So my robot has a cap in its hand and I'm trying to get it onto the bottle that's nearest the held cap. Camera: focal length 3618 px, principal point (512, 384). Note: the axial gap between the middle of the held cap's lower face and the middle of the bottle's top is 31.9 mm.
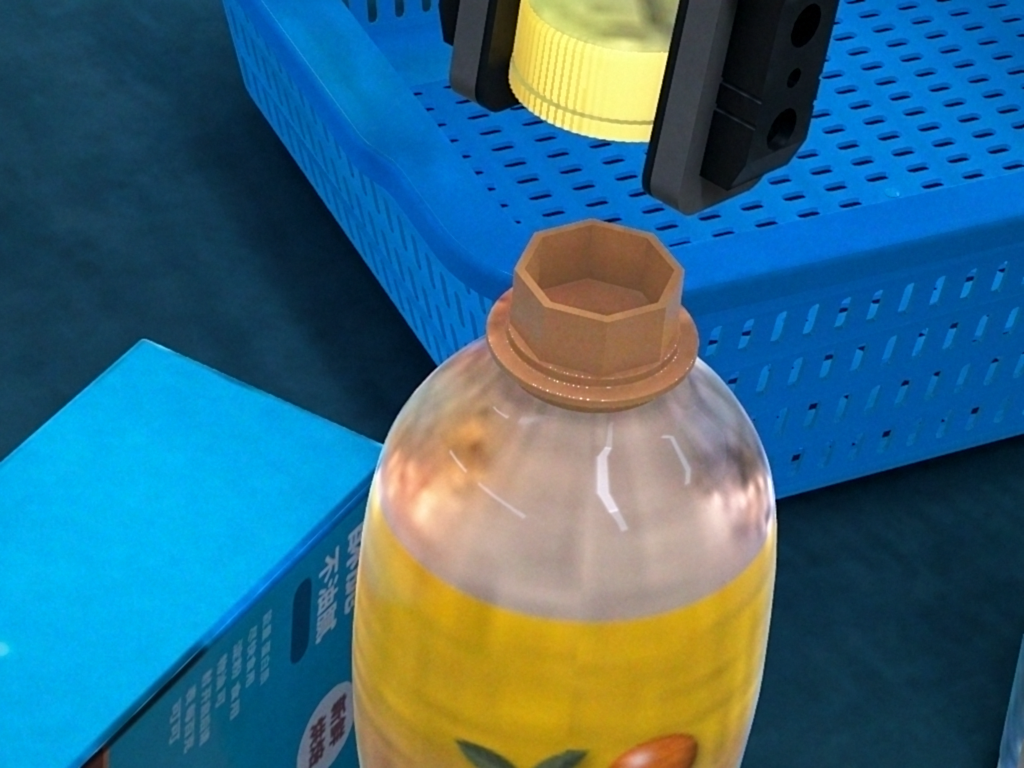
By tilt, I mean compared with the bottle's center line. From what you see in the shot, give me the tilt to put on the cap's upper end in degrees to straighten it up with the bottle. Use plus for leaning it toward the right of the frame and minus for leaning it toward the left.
-2°
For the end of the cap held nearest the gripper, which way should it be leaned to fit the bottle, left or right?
left
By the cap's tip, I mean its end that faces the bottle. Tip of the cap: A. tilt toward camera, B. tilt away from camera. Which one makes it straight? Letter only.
B
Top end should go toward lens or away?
toward
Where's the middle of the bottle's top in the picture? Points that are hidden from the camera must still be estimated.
(599, 268)
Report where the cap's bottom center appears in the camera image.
(615, 88)
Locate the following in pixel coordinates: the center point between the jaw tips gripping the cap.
(613, 98)
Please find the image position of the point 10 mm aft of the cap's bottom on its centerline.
(623, 26)
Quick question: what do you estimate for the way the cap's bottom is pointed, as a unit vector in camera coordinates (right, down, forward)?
[-0.10, 0.83, 0.55]
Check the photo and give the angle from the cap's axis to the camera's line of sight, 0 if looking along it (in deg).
61°
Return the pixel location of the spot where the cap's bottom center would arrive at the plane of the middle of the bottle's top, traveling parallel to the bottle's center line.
(598, 268)
